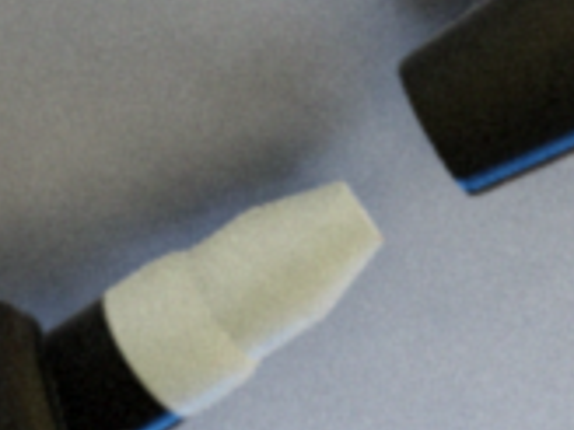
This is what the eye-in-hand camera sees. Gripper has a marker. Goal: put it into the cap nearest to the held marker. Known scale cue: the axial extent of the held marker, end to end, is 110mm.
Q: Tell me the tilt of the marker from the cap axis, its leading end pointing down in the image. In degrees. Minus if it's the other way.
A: -6
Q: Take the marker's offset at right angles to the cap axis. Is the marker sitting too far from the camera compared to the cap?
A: Yes
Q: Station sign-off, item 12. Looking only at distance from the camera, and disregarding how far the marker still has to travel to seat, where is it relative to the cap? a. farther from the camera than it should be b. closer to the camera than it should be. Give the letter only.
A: a
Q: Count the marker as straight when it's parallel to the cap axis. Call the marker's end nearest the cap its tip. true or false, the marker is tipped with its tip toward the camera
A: false
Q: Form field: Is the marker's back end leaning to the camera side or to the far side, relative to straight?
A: The back end leans 12° to the camera side.
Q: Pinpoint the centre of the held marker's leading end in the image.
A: (362, 211)
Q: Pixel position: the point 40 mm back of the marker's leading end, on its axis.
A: (72, 402)
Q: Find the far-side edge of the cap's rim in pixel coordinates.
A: (449, 123)
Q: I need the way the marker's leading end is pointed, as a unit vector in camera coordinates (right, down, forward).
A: [0.81, -0.57, -0.13]
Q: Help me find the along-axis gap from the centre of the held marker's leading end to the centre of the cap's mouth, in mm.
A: 13.2 mm
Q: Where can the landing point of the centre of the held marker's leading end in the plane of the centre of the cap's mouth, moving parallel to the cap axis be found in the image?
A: (468, 153)
